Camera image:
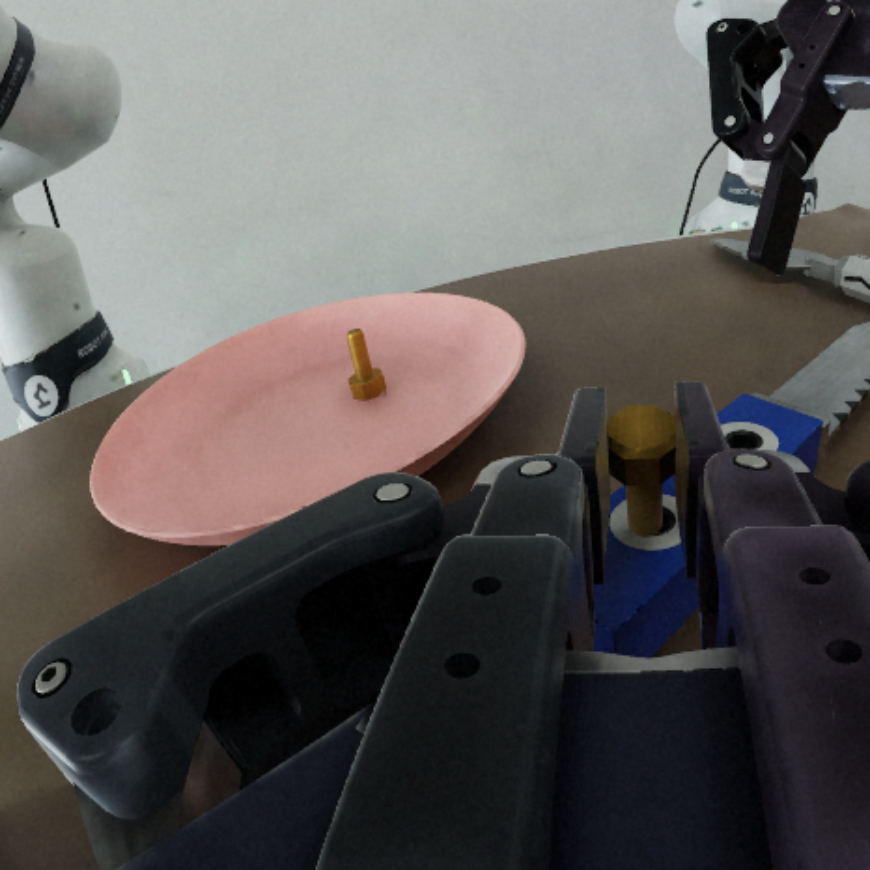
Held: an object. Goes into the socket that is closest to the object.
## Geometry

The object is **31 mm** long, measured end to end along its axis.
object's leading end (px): (645, 527)
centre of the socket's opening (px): (652, 520)
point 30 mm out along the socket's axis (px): (649, 414)

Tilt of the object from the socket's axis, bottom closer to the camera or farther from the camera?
farther

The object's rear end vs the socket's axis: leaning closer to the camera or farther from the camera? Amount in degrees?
8° closer

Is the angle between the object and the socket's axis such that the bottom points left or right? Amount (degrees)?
0°

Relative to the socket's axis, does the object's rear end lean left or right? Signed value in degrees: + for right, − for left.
0

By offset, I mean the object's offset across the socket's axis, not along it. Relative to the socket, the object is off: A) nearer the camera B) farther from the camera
A

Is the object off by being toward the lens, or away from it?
Toward the lens, 5.5 mm.
